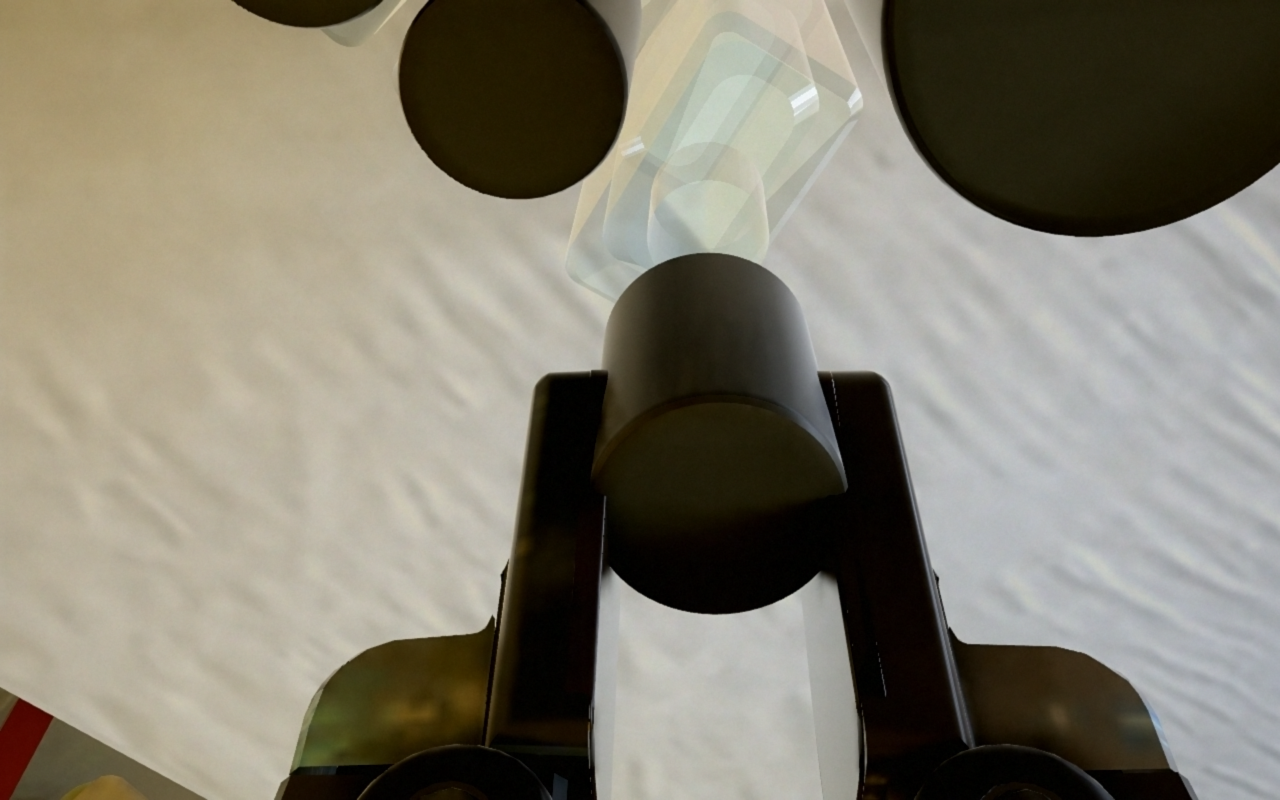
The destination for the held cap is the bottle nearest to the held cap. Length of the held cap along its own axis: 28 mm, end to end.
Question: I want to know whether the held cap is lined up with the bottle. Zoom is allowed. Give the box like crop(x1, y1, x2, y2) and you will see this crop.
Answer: crop(220, 40, 870, 690)
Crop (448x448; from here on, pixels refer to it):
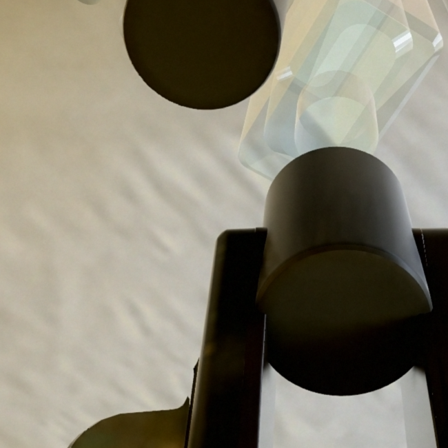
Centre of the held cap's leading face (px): (335, 212)
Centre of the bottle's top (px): (336, 136)
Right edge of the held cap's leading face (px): (406, 211)
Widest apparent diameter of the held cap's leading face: 142 px
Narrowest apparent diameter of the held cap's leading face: 126 px
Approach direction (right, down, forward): [0.04, -0.52, 0.85]
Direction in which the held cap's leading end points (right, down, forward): [0.02, -0.48, 0.88]
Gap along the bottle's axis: 15 mm
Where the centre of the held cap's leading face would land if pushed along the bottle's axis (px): (334, 165)
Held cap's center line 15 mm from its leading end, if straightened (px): (335, 273)
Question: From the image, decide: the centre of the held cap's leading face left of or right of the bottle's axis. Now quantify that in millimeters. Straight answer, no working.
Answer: 0 mm
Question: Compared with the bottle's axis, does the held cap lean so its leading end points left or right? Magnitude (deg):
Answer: 2° left
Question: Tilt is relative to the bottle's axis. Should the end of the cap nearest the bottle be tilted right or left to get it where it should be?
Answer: right
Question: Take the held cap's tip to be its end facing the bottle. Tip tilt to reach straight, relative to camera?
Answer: 2° toward the camera.
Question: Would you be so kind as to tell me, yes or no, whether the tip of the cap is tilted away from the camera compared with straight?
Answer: Yes
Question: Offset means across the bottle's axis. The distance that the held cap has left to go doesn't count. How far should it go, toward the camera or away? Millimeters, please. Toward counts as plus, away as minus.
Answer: +5 mm
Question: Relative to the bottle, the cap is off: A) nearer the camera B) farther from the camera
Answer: B
